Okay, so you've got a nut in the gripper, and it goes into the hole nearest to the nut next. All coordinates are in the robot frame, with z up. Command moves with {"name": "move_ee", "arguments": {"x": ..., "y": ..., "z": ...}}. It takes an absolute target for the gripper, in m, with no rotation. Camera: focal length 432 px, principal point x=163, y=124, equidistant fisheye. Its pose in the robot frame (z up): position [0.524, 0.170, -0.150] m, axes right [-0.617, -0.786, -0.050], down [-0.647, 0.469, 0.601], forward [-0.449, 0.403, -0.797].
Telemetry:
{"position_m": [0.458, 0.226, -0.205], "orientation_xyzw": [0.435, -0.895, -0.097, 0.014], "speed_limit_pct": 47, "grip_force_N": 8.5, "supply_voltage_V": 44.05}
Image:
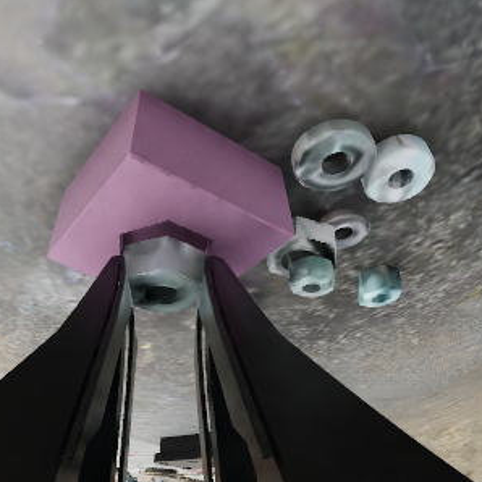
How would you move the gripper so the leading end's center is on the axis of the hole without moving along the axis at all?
{"name": "move_ee", "arguments": {"x": 0.458, "y": 0.226, "z": -0.205}}
